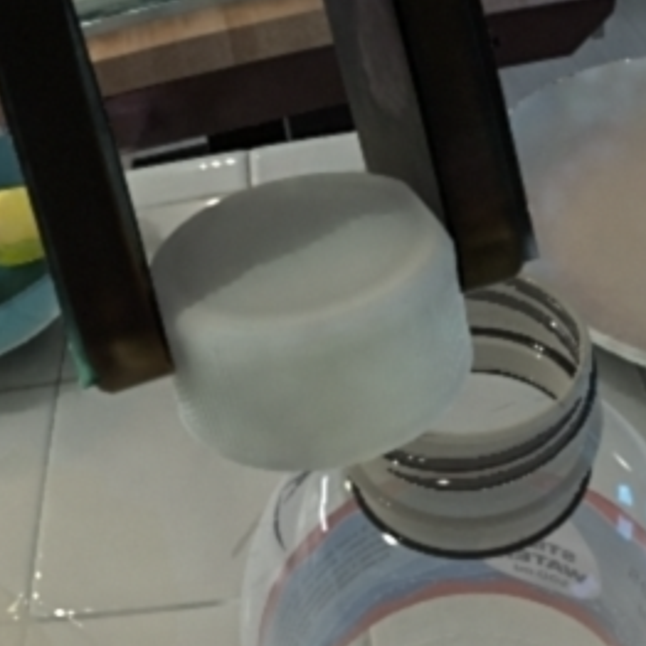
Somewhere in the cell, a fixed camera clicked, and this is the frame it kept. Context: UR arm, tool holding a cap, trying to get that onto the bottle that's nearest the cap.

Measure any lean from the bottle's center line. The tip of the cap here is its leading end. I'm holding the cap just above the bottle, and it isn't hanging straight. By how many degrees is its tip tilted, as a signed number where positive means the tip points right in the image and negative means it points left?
2.1°
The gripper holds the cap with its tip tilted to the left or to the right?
The tip is tilted to the right.
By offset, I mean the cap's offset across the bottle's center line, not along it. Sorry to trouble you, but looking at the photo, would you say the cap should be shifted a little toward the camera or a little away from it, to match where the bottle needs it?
away
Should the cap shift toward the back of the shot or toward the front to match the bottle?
Toward the back
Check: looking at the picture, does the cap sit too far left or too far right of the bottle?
Too far left
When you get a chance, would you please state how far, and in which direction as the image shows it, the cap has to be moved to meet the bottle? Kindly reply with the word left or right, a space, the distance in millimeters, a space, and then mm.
right 13.0 mm
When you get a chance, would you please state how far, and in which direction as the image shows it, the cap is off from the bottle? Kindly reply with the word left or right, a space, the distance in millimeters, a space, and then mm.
left 13.0 mm
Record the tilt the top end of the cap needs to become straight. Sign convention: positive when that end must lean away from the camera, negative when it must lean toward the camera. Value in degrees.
-7.5°
